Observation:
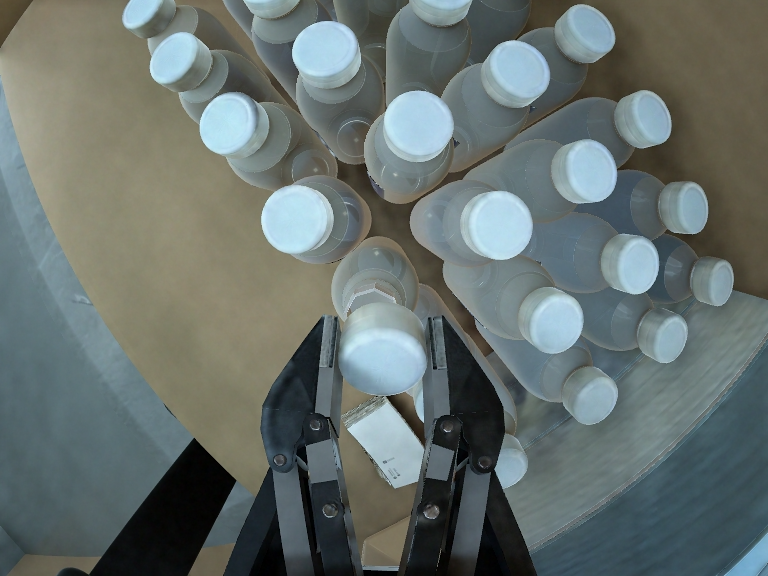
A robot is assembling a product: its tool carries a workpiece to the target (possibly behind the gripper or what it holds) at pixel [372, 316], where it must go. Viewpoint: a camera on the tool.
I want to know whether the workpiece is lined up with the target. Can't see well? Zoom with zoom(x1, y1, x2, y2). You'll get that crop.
zoom(330, 280, 460, 410)
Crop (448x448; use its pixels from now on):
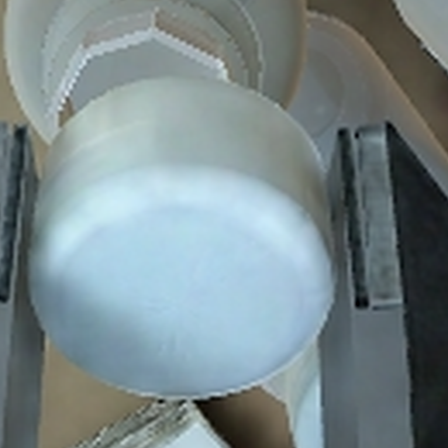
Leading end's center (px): (182, 193)
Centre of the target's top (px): (145, 125)
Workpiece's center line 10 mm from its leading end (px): (182, 251)
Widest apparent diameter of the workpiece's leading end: 286 px
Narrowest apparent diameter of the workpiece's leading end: 225 px
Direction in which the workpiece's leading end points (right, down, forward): [0.01, -0.50, 0.87]
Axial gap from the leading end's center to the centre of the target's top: 28 mm
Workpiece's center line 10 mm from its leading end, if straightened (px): (182, 224)
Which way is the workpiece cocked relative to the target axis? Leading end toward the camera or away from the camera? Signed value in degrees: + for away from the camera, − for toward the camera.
-19
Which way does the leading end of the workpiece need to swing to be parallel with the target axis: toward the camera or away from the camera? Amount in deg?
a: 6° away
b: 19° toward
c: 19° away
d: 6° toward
c
